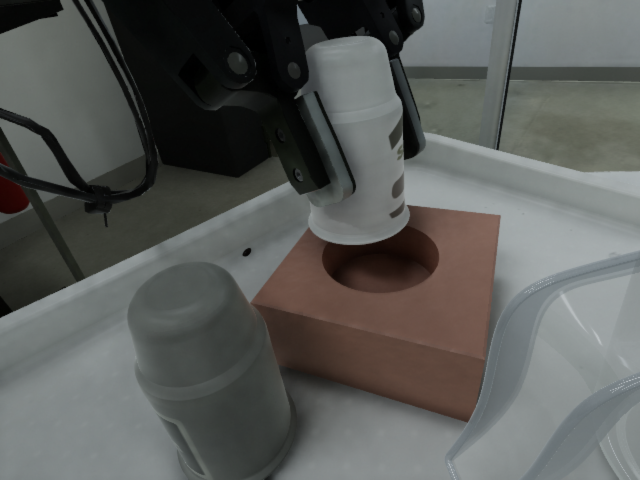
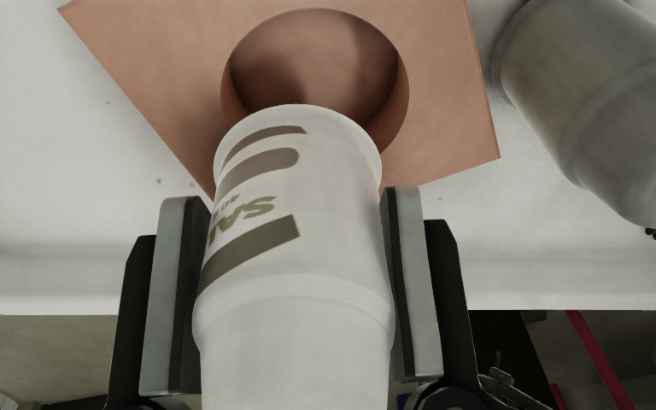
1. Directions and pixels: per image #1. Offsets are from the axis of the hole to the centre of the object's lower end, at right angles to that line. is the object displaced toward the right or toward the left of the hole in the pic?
toward the left

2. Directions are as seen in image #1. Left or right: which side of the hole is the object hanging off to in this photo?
left

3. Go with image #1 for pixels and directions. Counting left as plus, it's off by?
8.2 mm

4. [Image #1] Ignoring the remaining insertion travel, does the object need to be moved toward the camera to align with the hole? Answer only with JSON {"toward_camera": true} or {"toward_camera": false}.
{"toward_camera": true}
